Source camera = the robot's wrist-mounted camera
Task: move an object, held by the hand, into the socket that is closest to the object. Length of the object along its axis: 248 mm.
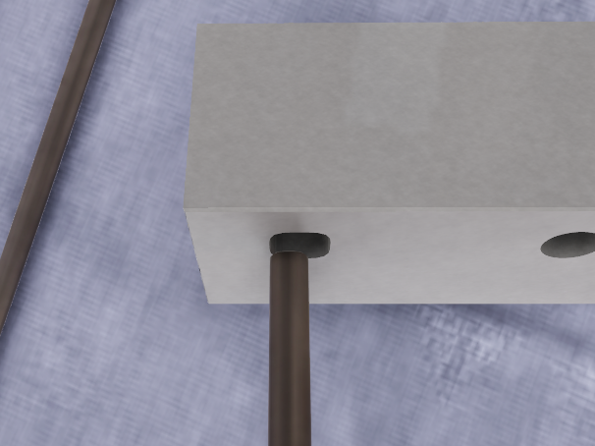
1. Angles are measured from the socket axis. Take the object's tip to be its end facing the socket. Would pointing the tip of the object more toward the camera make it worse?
No
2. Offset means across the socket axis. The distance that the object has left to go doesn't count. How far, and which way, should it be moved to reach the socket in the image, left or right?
1.8 mm right
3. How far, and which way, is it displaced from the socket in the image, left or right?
1.8 mm left
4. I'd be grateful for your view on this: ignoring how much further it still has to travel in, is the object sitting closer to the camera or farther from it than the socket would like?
farther
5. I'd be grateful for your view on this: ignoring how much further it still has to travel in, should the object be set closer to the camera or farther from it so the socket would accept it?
closer
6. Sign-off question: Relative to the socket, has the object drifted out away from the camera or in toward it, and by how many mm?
Out away from the camera, 1.9 mm
